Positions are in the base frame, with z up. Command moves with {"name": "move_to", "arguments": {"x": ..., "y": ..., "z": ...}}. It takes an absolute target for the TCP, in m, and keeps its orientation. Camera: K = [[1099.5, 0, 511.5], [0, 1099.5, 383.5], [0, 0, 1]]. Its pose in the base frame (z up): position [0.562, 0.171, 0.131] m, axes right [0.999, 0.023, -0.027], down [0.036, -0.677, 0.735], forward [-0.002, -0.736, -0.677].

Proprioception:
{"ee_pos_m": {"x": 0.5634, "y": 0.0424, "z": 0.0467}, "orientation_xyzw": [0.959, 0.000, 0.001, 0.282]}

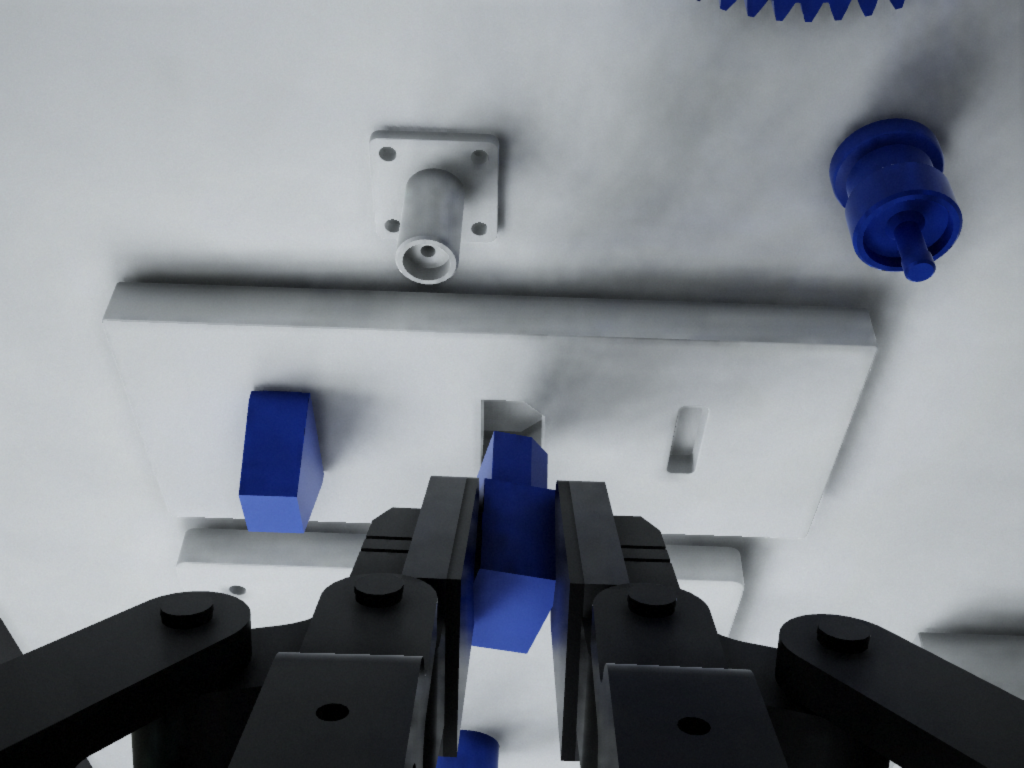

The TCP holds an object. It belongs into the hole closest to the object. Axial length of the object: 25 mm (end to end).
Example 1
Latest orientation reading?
[0.959, 0.000, 0.001, 0.282]

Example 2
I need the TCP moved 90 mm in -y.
{"name": "move_to", "arguments": {"x": 0.5634, "y": -0.0476, "z": 0.0467}}
